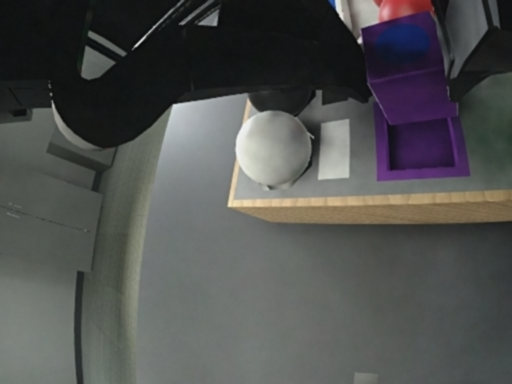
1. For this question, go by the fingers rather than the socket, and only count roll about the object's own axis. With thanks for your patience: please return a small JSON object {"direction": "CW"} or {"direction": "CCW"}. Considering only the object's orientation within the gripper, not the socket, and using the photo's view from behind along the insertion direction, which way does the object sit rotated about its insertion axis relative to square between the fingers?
{"direction": "CCW"}

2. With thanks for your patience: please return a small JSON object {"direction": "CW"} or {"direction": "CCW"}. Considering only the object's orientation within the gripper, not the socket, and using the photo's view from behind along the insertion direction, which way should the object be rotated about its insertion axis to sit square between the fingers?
{"direction": "CW"}

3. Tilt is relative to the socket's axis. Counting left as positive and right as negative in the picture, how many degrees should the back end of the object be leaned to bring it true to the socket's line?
-4.8°

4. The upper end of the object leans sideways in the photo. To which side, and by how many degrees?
Left, 4.8°

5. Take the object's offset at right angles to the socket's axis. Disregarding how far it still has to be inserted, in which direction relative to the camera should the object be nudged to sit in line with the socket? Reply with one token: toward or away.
toward

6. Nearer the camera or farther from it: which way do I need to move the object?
Nearer the camera.

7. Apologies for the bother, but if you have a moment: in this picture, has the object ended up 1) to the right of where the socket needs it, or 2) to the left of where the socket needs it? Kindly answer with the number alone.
1

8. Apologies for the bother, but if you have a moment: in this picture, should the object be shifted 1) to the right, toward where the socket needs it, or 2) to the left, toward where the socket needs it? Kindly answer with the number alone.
2

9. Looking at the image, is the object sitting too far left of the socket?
No
